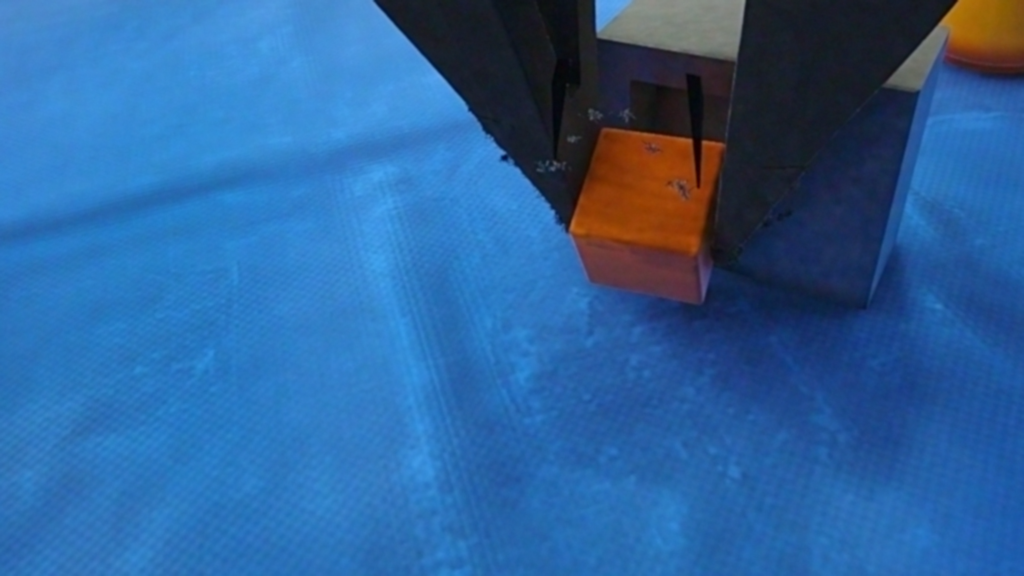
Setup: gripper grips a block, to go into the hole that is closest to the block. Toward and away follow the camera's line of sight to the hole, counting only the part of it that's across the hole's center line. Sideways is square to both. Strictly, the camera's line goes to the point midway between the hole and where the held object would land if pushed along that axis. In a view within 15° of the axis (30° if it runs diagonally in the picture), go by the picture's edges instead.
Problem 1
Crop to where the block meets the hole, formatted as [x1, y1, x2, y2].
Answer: [580, 0, 900, 320]
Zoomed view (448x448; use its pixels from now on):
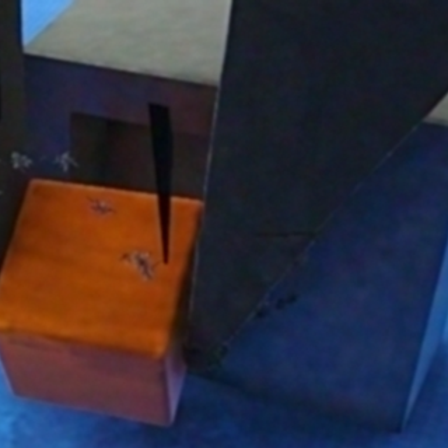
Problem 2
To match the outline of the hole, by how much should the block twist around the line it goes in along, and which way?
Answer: Anticlockwise, 3°.
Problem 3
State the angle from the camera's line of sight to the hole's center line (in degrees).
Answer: 38 deg
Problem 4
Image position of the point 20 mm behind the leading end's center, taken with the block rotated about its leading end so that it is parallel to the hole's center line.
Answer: x=64, y=306
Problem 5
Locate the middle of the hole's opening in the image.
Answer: x=148, y=202
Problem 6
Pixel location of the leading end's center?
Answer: x=122, y=233
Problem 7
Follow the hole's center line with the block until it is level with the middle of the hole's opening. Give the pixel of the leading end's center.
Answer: x=146, y=202
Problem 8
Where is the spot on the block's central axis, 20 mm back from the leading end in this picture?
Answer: x=89, y=350
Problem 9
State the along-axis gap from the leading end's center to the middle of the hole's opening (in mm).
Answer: 9.4 mm
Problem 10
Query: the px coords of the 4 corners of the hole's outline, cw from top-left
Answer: x=69, y=110, x=239, y=142, x=224, y=292, x=69, y=254
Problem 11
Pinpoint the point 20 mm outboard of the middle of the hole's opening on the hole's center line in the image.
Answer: x=94, y=271
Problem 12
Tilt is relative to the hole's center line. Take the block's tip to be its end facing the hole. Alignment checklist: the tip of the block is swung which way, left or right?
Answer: left
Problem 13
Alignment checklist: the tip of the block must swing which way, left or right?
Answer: right
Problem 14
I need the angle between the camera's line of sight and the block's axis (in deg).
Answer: 61 deg
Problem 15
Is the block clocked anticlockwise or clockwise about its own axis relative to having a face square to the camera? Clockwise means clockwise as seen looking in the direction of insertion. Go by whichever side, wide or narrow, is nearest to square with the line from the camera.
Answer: Anticlockwise
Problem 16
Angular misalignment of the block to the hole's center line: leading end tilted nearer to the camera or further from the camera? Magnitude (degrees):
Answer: Nearer, 19 deg
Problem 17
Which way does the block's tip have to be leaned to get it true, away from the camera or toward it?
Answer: Away
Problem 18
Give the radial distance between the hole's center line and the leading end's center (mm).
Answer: 0.2 mm
